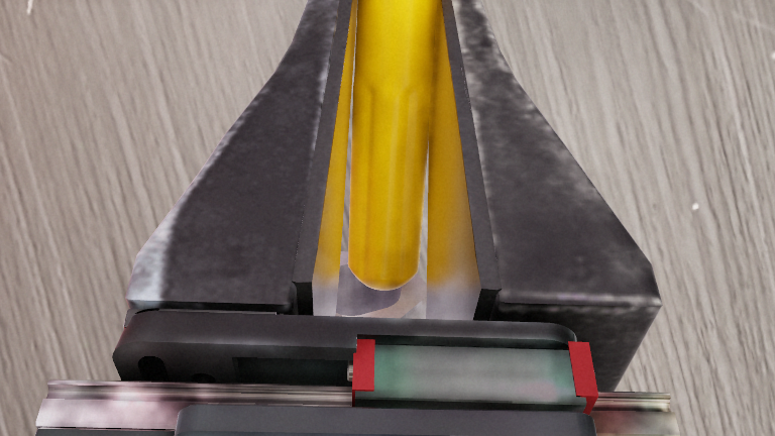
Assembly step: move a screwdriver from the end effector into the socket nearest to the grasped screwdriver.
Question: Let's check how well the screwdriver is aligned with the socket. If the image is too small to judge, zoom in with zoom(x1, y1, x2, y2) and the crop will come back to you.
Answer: zoom(240, 50, 590, 400)
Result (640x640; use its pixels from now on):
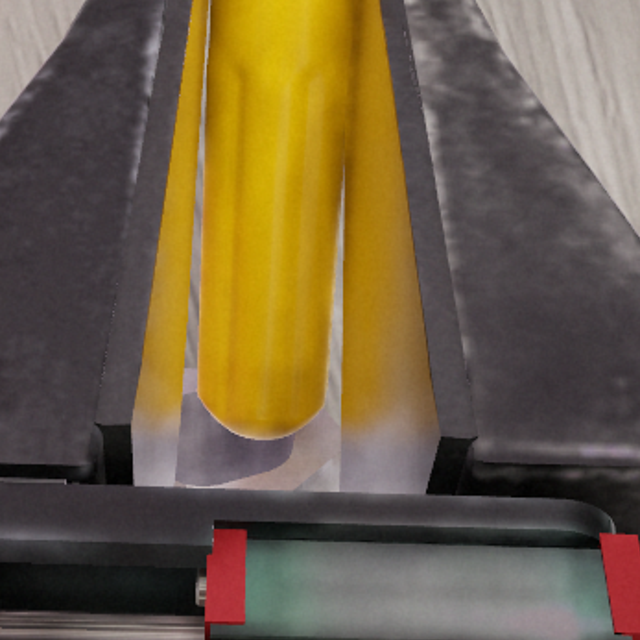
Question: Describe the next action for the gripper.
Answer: Swing the screwdriver's tail end 4 degrees to the left and 4 degrees nearer to the camera, pivoting on its leading end. Shift the screwdriver 6 mm to the left and 4 mm further from the camera. Then guide it straight in.
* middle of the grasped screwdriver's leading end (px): [260, 430]
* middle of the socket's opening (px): [213, 434]
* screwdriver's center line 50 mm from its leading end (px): [281, 38]
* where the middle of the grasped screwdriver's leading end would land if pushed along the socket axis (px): [261, 448]
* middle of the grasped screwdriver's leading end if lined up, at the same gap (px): [213, 416]
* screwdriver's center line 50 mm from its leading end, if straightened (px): [250, 47]
